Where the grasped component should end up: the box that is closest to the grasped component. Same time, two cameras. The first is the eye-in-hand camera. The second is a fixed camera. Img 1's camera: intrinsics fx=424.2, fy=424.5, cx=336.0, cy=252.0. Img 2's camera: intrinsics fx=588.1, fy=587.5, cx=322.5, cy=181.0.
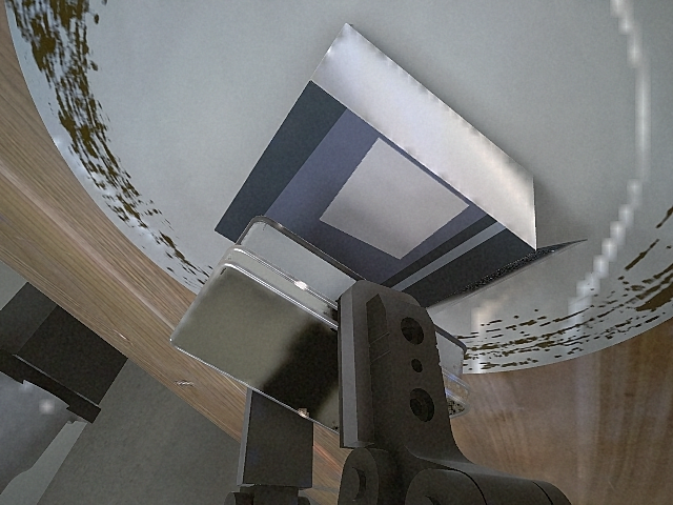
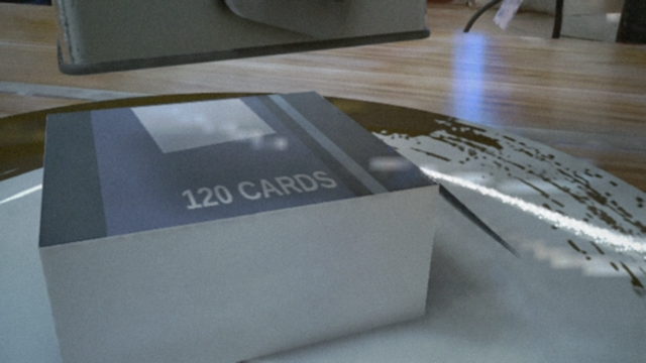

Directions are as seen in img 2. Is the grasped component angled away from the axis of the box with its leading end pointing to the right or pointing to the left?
right
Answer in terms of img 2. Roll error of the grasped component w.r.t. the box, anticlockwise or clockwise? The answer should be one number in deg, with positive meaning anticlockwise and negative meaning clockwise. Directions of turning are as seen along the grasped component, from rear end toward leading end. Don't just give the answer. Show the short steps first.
Across its leading end, its midline runs from [58, 57] to [380, 27]
Matched to the box, that would run from [58, 57] to [382, 27]
So it's rolled about 2° anticlockwise
=> 2
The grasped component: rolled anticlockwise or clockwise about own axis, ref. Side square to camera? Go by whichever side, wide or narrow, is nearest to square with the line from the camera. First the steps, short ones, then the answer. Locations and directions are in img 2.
Across its leading end, its midline runs from [58, 57] to [380, 27]
Square to the camera, that would run from [64, 51] to [395, 31]
So it's rolled about 15° anticlockwise
=> anticlockwise
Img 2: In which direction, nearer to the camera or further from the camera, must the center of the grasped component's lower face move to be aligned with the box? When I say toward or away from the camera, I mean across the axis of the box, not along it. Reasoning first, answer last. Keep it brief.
Img 2: leading end at [235, 40], box at [221, 144]
Img 1: leading end at [327, 319], box at [356, 240]
Let g be the gap along the axis, d the offset away from img 2's camera, and s the offset to the right in img 2
s ≈ 4.3 mm
In img 2 it looks 22.8 mm out along the axis: 0.93 g + 0.36 d - 0.01 s = 22.8
In img 1 it looks 26.5 mm out along the axis: 0.75 g - 0.54 d + 0.38 s = 26.5
Solving: g = 27.6 mm, d = -7.8 mm
=> further
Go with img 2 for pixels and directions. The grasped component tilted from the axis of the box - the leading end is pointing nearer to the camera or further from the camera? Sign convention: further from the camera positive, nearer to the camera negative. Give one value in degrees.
-4
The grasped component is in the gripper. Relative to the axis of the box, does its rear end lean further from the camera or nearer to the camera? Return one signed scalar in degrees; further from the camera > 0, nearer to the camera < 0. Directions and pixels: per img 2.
4
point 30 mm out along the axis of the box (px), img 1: [333, 313]
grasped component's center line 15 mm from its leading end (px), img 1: [313, 360]
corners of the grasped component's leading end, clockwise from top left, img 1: [258, 208], [473, 347], [374, 395], [200, 295]
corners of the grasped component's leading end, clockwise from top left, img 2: [57, 42], [337, 18], [438, 38], [60, 79]
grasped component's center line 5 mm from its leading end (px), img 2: [233, 17]
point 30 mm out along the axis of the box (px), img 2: [215, 23]
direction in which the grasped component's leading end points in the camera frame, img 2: [0.04, 0.93, 0.37]
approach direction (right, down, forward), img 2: [-0.03, 0.91, 0.42]
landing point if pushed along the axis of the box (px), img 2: [239, 155]
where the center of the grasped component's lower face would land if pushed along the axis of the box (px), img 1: [348, 255]
